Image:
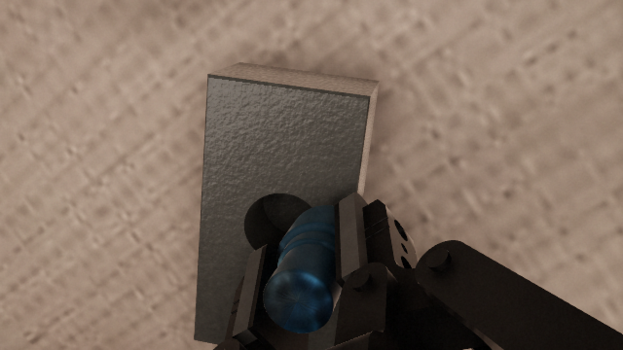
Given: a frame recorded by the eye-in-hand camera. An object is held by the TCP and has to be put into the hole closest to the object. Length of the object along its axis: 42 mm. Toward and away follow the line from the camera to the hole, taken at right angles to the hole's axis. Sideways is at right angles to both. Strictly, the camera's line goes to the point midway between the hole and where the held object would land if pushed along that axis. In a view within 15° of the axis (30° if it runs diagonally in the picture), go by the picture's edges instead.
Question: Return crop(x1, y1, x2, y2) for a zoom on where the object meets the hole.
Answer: crop(150, 0, 500, 350)
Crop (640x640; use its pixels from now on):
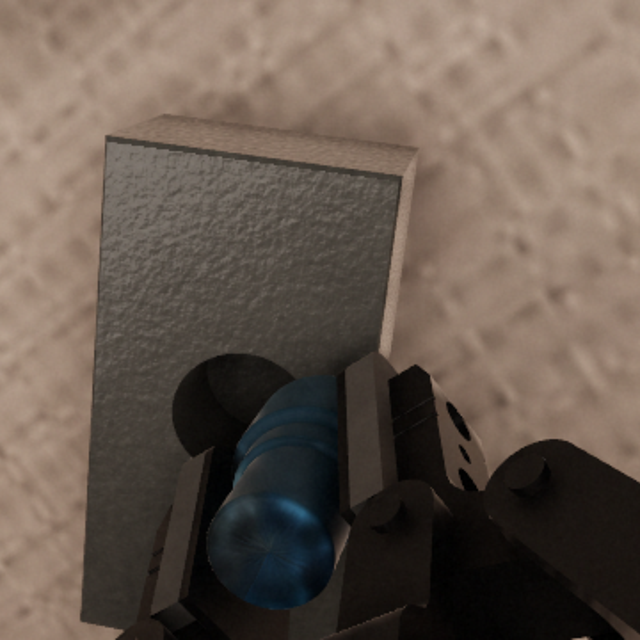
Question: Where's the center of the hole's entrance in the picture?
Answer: (242, 418)
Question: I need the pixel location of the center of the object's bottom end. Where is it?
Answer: (328, 440)
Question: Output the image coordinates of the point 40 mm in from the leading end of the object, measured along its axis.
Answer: (279, 548)
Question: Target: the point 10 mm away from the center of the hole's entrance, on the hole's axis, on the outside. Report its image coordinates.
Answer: (229, 439)
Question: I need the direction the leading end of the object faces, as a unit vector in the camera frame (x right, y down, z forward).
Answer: [0.19, -0.26, 0.95]
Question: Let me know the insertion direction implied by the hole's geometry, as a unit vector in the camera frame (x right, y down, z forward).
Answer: [0.18, -0.28, 0.94]
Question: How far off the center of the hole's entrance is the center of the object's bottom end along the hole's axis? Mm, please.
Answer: 11.5 mm
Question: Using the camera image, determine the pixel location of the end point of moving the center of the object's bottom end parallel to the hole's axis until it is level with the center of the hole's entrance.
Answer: (338, 415)
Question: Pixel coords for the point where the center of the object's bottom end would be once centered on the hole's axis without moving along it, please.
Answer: (227, 443)
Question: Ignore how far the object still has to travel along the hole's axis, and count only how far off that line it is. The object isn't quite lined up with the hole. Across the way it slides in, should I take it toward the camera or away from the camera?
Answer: away
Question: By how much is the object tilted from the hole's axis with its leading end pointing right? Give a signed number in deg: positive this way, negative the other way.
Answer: +1
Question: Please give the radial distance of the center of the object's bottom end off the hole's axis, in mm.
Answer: 17.8 mm
